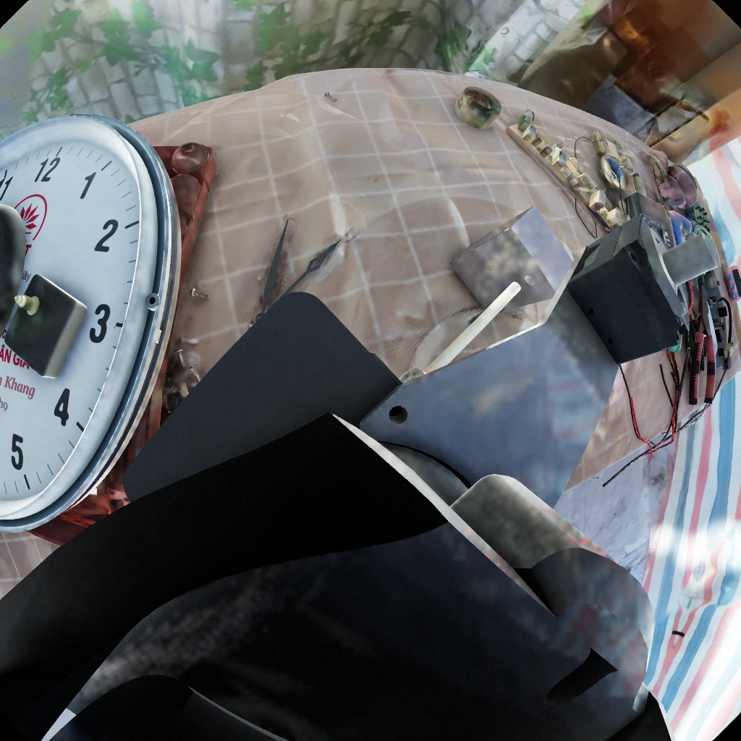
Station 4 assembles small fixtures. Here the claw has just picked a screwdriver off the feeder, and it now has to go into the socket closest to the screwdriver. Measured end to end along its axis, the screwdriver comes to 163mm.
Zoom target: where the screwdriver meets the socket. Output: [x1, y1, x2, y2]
[470, 240, 570, 340]
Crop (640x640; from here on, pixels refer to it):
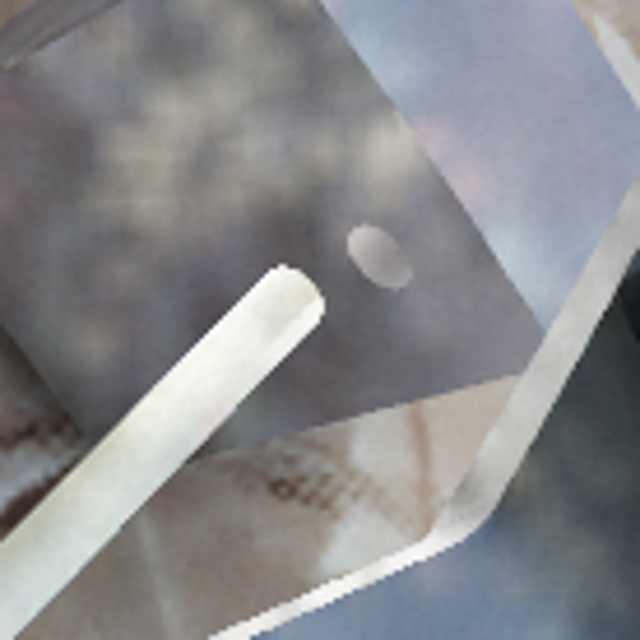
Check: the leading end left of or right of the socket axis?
Left
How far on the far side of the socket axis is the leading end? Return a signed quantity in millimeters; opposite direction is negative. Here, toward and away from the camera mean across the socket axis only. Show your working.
Leading end at (295, 294), socket at (379, 257)
Gap along the axis ≈ 10.8 mm
Pushed straight in, it lands at (352, 231)
Its miss has a component of 0.6 px toward the camera
Scale that way ≈ 6.74 px/mm
Offset = 0.6 / 6.74 = 0.1 mm
Answer: -0.1
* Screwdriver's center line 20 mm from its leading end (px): (180, 423)
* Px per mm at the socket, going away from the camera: 6.7
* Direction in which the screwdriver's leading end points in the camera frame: [0.70, -0.68, 0.21]
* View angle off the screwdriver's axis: 51 degrees
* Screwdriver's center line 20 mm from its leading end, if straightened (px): (178, 421)
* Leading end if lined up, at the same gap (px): (323, 321)
